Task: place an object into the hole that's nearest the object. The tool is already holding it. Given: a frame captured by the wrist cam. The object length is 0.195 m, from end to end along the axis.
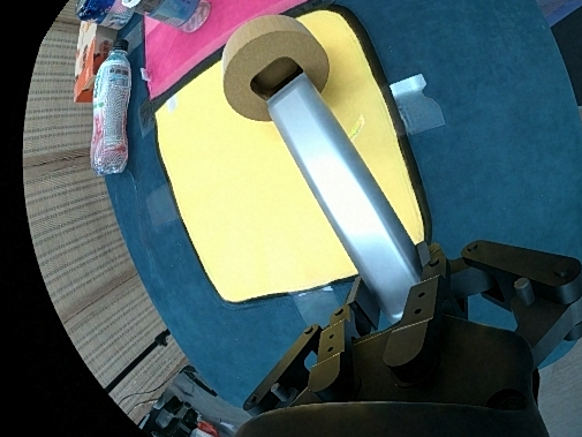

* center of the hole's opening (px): [277, 80]
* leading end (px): [284, 86]
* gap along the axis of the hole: 1.7 mm
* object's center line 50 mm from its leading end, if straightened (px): [301, 126]
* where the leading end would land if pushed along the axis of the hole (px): [284, 85]
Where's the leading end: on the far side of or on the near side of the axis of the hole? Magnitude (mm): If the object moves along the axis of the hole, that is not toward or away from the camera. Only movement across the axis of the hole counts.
far side, 6.9 mm
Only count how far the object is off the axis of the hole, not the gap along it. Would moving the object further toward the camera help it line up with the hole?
Yes
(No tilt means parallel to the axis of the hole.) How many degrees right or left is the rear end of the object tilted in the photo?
6° right.
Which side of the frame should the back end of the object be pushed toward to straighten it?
Left
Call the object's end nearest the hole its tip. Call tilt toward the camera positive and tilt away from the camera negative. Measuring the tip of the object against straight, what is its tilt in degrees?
+17°
